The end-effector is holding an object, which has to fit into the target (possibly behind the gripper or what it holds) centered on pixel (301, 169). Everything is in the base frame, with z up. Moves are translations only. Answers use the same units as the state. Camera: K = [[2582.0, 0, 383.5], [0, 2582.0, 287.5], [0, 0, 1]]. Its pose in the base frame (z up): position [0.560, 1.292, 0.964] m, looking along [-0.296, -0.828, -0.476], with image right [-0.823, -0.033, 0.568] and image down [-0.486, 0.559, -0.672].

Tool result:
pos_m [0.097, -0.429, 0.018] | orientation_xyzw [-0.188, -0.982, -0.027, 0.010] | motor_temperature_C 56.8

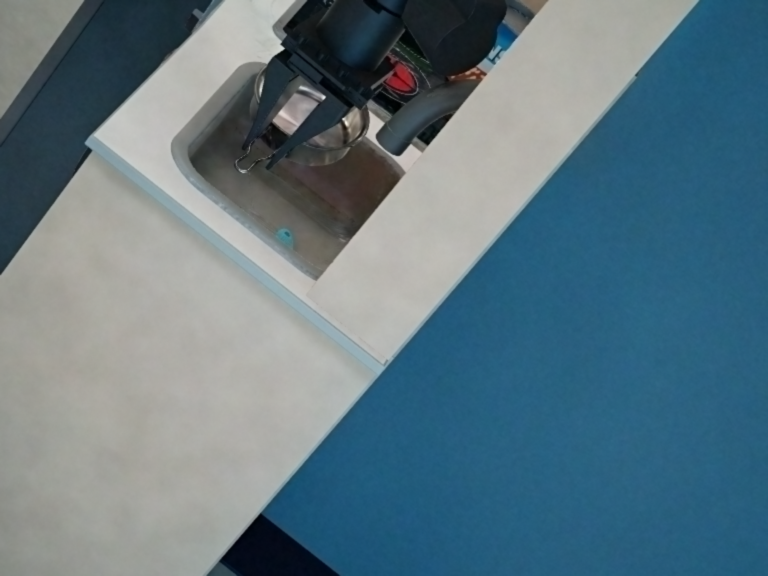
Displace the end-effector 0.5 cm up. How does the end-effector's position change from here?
[0.000, 0.000, 0.005]
